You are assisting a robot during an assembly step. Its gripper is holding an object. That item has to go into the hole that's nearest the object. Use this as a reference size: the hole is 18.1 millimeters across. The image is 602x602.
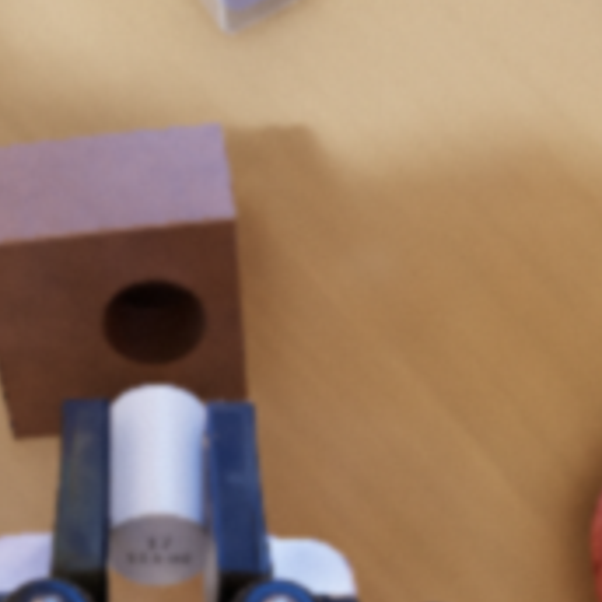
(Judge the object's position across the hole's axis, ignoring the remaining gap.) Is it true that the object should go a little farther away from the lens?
No

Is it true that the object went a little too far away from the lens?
Yes
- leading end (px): (157, 424)
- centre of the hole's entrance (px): (154, 323)
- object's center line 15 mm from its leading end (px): (158, 491)
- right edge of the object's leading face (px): (209, 423)
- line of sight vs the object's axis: 43.1°
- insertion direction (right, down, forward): [-0.01, -0.69, 0.72]
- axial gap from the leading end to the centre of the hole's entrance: 19 mm
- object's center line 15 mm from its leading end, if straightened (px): (159, 489)
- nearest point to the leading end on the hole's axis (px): (157, 396)
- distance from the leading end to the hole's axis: 6 mm
